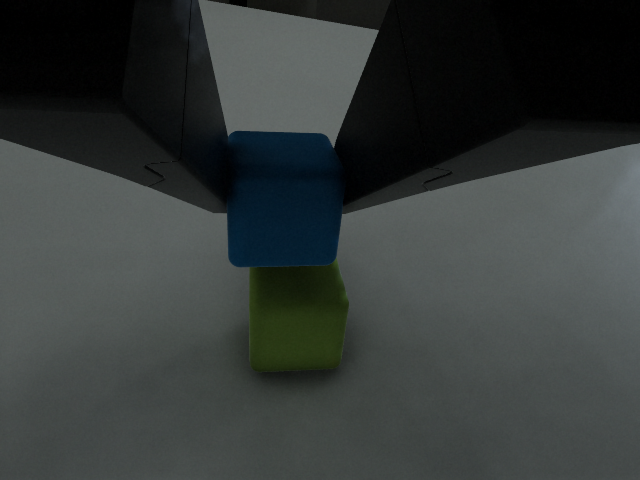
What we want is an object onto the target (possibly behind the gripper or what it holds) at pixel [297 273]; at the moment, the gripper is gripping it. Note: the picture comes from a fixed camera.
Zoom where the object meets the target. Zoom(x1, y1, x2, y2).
zoom(130, 120, 370, 360)
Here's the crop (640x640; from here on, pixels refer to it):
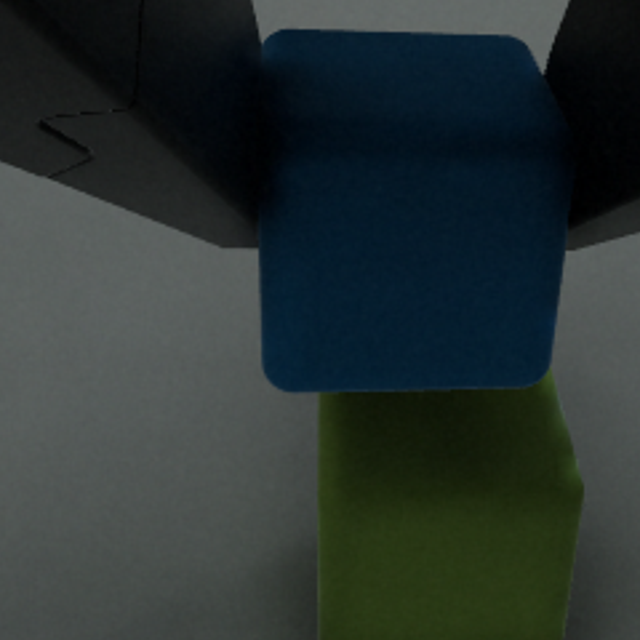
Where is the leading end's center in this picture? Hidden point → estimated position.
(398, 325)
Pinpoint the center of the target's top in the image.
(445, 409)
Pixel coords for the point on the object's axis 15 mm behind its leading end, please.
(404, 190)
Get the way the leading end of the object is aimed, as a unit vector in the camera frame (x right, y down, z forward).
[-0.09, 0.84, 0.53]
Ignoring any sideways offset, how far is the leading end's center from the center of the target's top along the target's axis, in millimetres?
11.2 mm
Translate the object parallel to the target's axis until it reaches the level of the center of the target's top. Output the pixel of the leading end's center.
(395, 416)
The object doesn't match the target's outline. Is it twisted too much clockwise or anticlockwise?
anticlockwise
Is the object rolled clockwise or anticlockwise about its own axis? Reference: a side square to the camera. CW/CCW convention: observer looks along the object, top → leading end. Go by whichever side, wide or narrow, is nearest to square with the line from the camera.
Anticlockwise
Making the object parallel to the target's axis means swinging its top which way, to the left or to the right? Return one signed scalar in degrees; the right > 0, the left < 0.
-1
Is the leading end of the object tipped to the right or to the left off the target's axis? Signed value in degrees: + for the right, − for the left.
-1
